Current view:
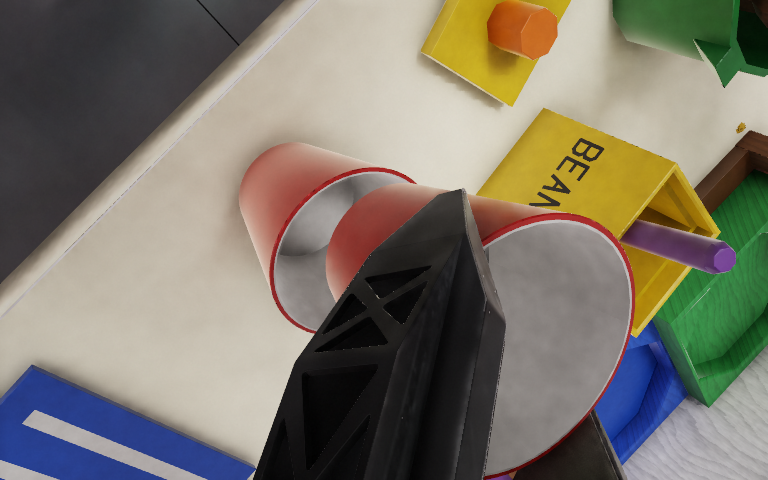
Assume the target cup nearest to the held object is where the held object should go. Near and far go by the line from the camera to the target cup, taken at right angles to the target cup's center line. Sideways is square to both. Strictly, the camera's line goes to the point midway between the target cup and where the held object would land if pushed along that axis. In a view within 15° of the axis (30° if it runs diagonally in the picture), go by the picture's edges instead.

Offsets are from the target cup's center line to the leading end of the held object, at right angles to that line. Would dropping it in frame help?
Yes
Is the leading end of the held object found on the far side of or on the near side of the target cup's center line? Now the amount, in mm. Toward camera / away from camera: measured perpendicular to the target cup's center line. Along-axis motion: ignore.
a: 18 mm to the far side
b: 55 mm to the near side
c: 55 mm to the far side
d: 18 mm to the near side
d
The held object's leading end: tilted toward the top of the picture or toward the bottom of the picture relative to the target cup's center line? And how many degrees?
1.5° down
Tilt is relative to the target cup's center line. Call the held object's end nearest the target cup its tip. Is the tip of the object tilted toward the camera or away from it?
away
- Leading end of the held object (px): [392, 253]
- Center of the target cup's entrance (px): [357, 256]
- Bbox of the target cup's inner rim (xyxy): [275, 173, 430, 330]
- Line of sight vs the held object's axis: 36.8°
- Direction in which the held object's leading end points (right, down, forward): [-0.46, -0.35, 0.81]
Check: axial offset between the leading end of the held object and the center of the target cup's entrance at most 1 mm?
No
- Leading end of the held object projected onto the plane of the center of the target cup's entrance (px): [336, 205]
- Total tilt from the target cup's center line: 6.2°
